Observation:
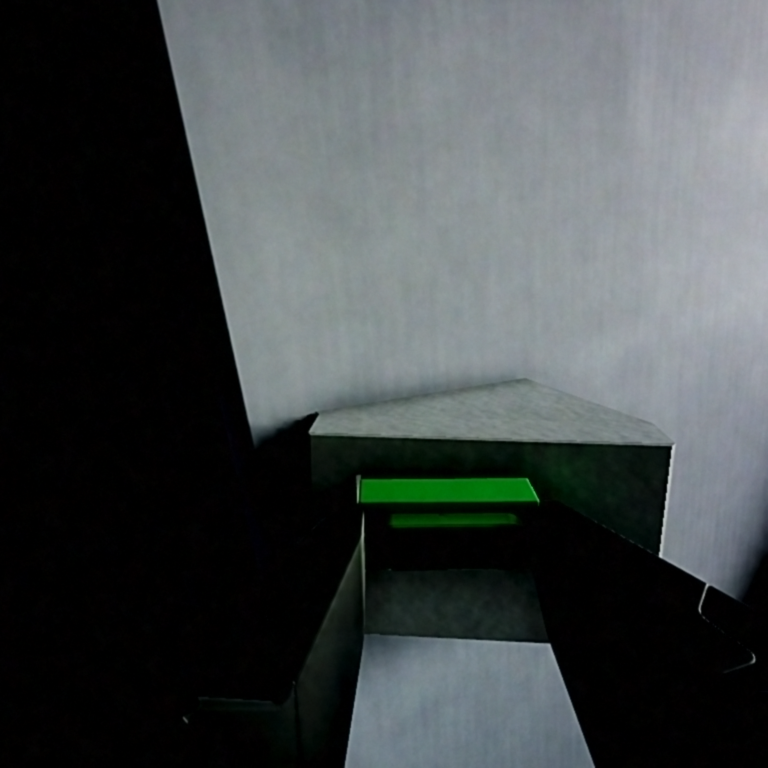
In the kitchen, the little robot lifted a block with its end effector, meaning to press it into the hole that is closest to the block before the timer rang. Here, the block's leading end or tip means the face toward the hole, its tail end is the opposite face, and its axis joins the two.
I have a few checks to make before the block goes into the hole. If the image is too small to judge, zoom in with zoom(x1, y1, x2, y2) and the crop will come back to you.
zoom(250, 310, 600, 660)
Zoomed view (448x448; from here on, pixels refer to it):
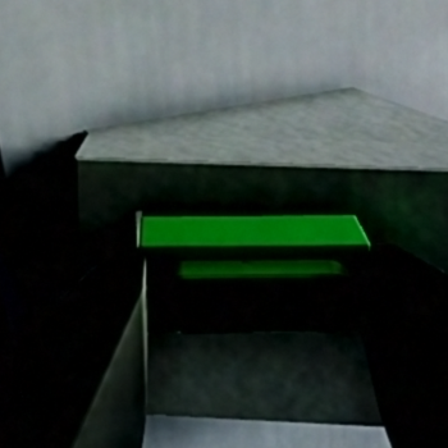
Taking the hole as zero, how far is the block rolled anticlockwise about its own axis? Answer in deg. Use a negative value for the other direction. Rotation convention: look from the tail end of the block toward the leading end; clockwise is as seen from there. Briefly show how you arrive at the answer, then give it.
Across its leading end, its midline runs from [141, 257] to [355, 255]
Matched to the hole, that would run from [141, 256] to [355, 256]
So it's rolled about 1° anticlockwise
=> 1
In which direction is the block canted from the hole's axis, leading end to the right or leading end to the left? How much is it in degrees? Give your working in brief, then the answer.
Leading end at [248, 256]
10 mm back along its center line: [256, 297]
If it were straight, that would be at [249, 289]
The difference has a component of 6.1 px to the right
At about 8.01 px/mm, that's 6.1 / 8.01 = 0.8 mm
Its tail end leans asin(0.8 / 10) = 5° that way, so its leading end points to the left
=> left, 5°
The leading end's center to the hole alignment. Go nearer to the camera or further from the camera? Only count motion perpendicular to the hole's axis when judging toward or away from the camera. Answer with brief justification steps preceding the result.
Leading end at [248, 256], hole at [250, 271]
Gap along the axis ≈ 6.7 mm
Pushed straight in, it lands at [247, 236]
Its miss has a component of 34.5 px nearer to the camera
Scale that way ≈ 6.4 px/mm
Offset = 34.5 / 6.4 = 5.4 mm
=> further
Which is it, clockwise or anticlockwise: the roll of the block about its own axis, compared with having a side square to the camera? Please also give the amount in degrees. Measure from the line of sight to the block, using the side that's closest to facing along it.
clockwise, 11°
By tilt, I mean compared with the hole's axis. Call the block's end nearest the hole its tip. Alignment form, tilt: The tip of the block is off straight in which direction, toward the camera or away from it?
The tip is off straight by 6° toward the camera.
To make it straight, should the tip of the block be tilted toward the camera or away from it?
The tip should be tilted 6° away from the camera.
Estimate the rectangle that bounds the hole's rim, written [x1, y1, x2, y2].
[135, 210, 371, 330]
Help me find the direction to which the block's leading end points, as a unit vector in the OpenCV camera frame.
[-0.01, -0.33, 0.94]
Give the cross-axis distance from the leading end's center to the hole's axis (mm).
5.4 mm
